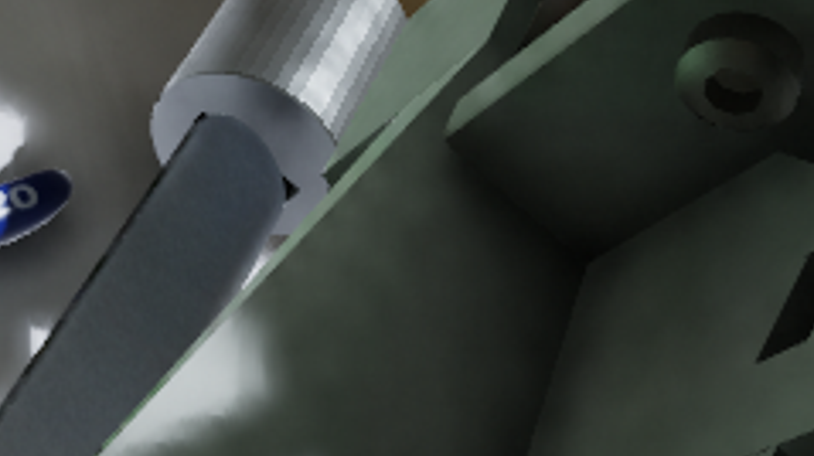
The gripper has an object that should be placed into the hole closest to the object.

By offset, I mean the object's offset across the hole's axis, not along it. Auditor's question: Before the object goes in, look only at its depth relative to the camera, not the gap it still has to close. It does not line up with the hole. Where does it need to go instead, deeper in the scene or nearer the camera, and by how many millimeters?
Deeper in the scene, 8.6 mm

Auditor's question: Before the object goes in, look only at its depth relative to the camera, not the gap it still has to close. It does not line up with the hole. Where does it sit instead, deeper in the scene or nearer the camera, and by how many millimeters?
Nearer the camera, 8.6 mm

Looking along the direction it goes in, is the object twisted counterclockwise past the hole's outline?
No.

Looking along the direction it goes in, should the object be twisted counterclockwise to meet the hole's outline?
Yes.

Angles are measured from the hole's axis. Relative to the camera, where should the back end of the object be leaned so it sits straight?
Away from the camera
